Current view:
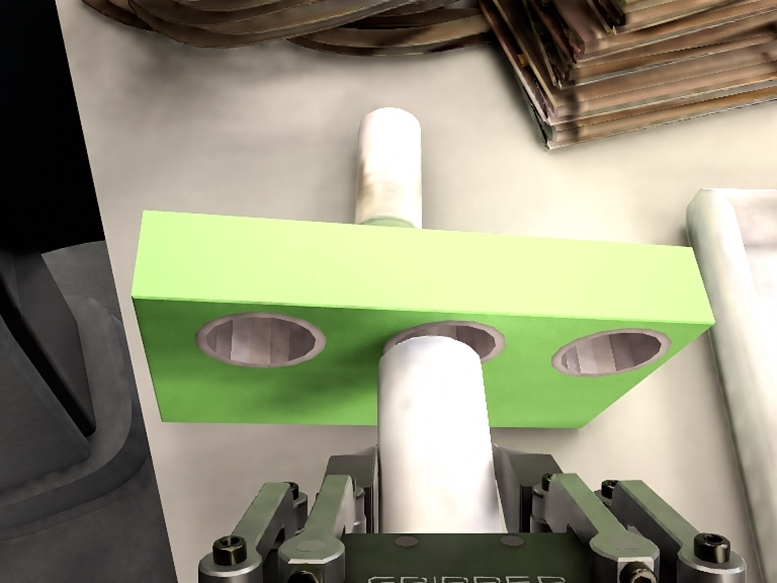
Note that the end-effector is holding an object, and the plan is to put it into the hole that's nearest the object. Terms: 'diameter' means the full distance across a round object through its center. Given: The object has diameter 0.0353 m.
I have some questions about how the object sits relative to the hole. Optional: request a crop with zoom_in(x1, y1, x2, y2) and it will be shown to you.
zoom_in(220, 210, 590, 580)
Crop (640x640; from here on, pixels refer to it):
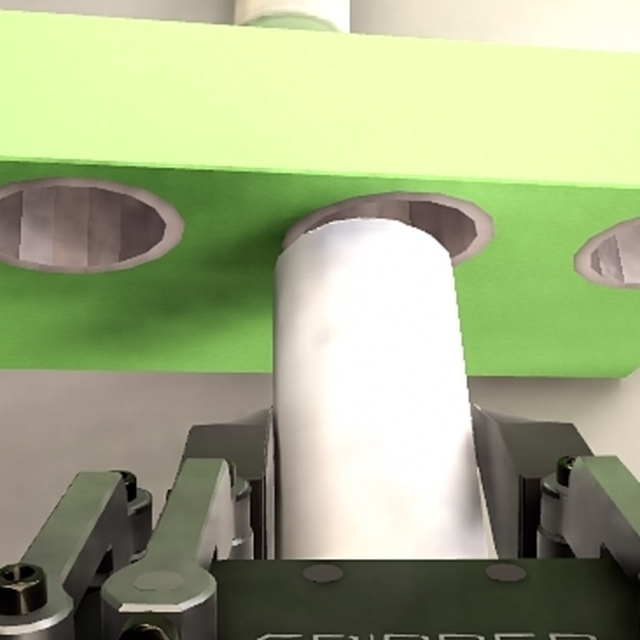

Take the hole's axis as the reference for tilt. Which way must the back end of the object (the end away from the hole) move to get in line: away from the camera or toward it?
Away from the camera

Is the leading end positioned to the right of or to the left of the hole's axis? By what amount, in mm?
left, 6 mm

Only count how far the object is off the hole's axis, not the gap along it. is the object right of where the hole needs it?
no

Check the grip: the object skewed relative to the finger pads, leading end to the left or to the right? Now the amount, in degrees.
left, 1°

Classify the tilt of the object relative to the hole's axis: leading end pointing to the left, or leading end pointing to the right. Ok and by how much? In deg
right, 1°

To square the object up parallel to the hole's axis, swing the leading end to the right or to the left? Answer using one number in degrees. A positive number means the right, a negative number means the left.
-1

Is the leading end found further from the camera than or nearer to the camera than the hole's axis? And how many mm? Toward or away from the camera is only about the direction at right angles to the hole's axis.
nearer, 5 mm

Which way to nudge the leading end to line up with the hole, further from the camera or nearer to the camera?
further

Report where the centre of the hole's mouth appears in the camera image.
[388, 240]

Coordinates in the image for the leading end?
[361, 265]

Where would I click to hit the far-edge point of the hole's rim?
[390, 275]

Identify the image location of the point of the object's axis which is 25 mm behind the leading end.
[369, 375]

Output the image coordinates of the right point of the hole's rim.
[477, 232]

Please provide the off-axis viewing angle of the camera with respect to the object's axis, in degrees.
55°

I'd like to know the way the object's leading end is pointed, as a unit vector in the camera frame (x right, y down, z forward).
[-0.02, -0.76, 0.65]

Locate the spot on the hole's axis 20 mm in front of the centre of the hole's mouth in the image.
[397, 331]

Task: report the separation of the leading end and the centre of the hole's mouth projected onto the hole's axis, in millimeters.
7 mm

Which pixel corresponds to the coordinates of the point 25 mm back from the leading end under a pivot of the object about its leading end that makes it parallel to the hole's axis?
[372, 386]

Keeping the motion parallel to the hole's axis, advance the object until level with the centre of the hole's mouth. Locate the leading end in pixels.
[358, 232]
